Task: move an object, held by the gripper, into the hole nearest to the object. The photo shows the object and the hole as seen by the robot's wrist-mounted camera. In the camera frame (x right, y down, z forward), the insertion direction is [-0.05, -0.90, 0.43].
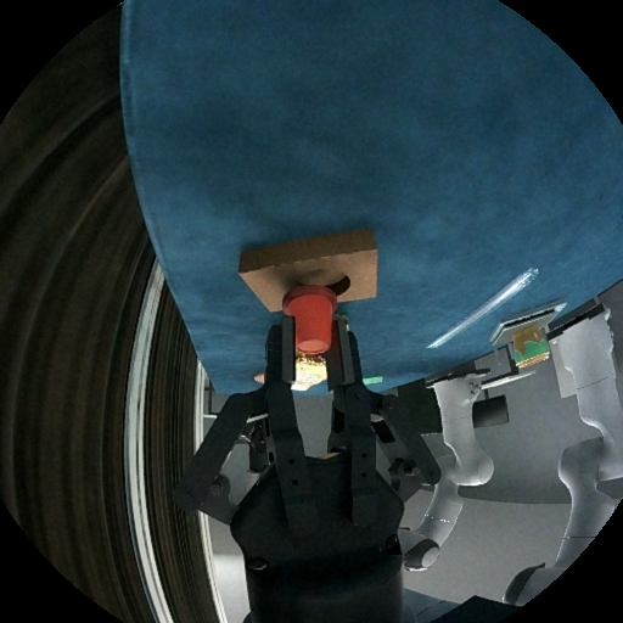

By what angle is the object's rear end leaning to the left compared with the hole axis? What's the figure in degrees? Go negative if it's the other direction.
-0.6
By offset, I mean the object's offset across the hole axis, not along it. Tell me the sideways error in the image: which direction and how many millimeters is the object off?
Left, 8 mm
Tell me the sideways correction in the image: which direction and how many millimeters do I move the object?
Right, 8 mm
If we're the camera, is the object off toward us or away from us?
away from us
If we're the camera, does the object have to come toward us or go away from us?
toward us
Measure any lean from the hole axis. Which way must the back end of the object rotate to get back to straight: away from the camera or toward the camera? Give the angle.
Away from the camera, 6.0°
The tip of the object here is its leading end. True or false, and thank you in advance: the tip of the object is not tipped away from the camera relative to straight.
False
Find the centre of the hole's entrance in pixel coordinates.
(321, 285)
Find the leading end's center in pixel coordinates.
(309, 300)
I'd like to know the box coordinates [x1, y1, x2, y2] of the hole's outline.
[292, 269, 350, 299]
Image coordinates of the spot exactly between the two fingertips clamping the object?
(310, 335)
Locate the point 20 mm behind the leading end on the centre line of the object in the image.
(311, 330)
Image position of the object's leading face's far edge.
(311, 314)
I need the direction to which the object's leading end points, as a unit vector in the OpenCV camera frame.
[-0.06, -0.85, 0.52]
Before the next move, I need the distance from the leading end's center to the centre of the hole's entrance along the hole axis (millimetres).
8
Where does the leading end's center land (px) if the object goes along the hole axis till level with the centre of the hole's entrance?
(308, 289)
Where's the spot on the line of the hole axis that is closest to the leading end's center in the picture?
(322, 297)
